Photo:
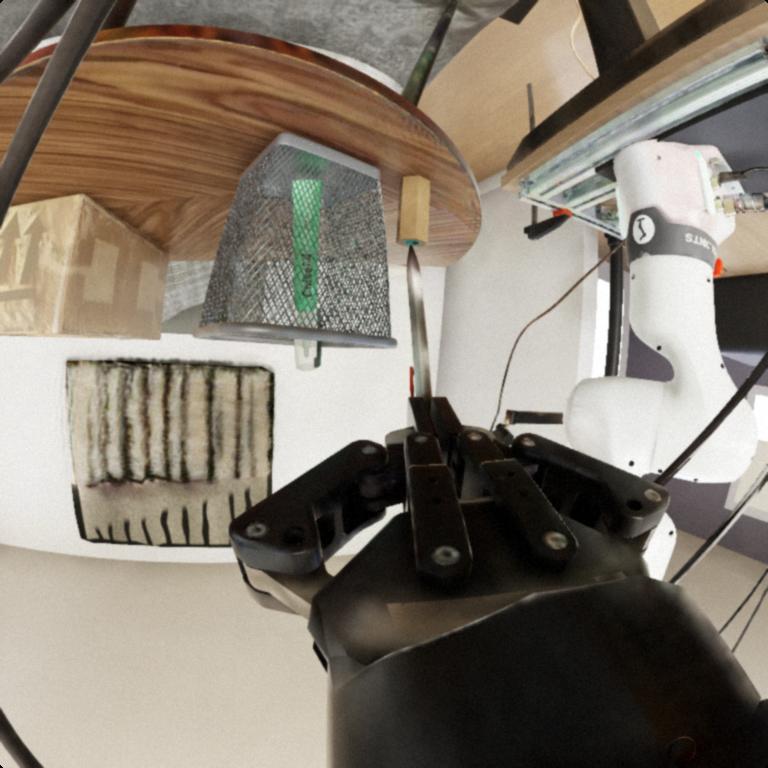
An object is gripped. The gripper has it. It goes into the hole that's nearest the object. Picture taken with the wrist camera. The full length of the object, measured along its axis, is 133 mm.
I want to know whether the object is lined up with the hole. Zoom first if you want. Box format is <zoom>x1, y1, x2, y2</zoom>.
<zoom>360, 200, 460, 300</zoom>
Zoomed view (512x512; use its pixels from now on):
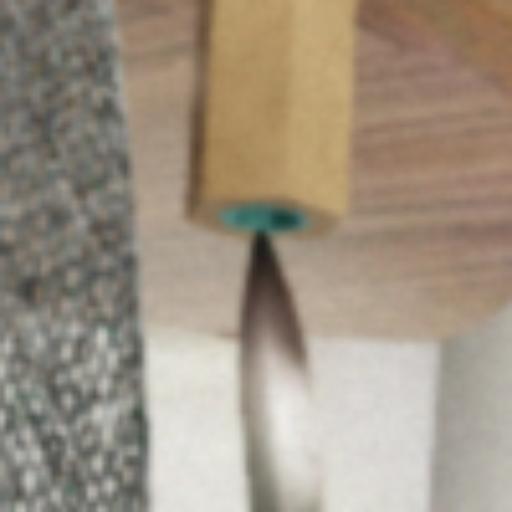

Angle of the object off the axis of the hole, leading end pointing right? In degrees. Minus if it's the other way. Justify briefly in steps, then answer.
Leading end at (260, 232)
30 mm back along its center line: (279, 419)
If it were straight, that would be at (246, 472)
The difference has a component of 28.7 px right
At about 8.67 px/mm, that's 28.7 / 8.67 = 3.3 mm
Its back end leans asin(3.3 / 30) = 6° that way, so its leading end points left
Answer: -6

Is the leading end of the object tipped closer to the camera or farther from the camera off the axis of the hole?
farther

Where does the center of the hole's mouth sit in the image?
(264, 219)

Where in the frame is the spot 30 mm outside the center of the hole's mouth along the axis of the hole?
(250, 458)

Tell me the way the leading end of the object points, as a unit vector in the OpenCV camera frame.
[-0.03, -0.91, 0.41]

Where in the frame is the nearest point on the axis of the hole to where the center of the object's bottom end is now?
(263, 232)

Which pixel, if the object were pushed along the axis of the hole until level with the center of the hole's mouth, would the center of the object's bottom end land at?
(261, 219)
